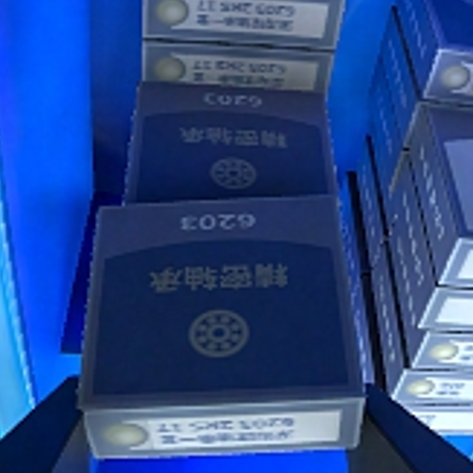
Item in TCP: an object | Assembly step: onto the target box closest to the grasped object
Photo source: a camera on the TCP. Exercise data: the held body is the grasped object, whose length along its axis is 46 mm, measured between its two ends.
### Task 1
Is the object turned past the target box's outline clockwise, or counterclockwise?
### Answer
counterclockwise
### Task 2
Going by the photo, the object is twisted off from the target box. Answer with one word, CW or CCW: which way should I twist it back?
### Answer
CW
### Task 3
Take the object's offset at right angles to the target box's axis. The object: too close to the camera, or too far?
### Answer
Too far
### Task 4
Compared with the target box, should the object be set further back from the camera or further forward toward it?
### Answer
Further forward
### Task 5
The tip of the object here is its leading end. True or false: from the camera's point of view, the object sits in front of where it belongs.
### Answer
False
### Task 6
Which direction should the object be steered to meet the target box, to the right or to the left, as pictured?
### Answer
It should be steered to the right.
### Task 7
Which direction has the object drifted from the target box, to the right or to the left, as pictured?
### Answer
It has drifted to the left.
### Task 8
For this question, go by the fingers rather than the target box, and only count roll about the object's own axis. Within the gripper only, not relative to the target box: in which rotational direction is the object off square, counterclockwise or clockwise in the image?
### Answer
Counterclockwise
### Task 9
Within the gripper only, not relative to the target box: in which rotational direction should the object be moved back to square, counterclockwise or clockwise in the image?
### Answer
Clockwise
